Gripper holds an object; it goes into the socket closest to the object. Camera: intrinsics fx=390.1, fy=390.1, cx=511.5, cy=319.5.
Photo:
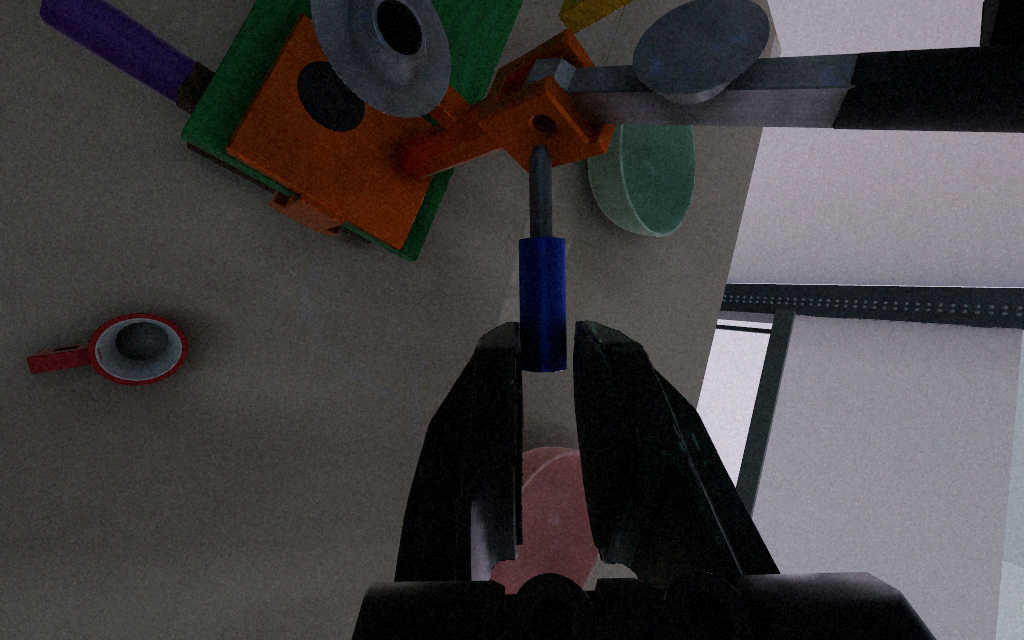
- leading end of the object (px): (540, 146)
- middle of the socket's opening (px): (543, 126)
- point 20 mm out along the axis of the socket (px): (517, 195)
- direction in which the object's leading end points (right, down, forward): [-0.02, -1.00, -0.04]
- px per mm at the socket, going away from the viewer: 2.6
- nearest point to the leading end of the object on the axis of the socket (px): (540, 136)
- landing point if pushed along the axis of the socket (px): (543, 136)
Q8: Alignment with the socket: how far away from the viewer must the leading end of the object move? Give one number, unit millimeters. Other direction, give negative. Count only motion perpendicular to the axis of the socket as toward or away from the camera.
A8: -3.6
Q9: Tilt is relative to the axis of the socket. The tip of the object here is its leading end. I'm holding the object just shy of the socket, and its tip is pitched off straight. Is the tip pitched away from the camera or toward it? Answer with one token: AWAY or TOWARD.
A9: TOWARD
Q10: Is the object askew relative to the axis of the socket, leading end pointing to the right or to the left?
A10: left
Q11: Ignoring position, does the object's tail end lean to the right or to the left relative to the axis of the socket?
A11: right
